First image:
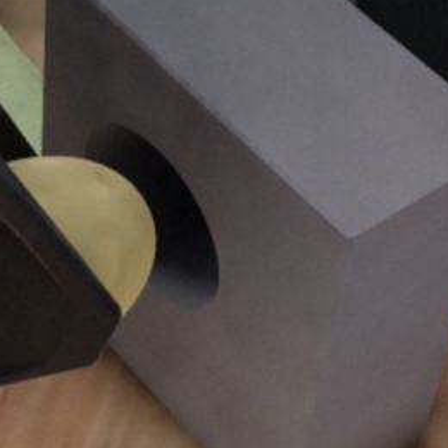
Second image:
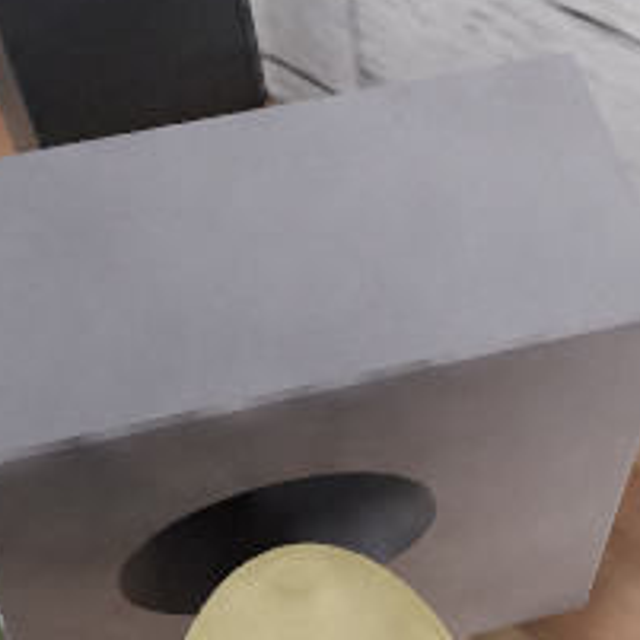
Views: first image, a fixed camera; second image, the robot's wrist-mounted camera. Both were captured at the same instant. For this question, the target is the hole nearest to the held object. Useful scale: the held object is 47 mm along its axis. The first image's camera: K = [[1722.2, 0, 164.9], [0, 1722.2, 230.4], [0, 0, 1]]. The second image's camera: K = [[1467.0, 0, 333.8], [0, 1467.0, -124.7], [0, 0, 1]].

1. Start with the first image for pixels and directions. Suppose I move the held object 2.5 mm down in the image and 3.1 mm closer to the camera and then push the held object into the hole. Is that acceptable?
Not yet. That move goes the wrong way. Tilt the held object's rear end 3° farther from the camera, pivoting on its leading end. Shift the held object 2.5 mm down in the image and 3.1 mm farther from the camera. Then push it straight in.
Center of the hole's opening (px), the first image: [149, 217]
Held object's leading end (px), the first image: [138, 206]
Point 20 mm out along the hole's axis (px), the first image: [52, 269]
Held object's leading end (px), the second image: [282, 556]
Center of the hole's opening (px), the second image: [280, 548]
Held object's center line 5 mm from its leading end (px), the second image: [292, 602]
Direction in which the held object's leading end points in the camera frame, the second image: [-0.24, -0.63, 0.74]
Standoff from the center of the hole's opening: 2.5 mm
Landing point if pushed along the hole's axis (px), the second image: [277, 533]
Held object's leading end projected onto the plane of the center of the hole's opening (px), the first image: [150, 200]

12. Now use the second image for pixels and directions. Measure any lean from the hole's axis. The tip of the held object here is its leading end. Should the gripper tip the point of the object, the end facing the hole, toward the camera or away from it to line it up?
Toward the camera

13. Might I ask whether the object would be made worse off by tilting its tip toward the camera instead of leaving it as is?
No
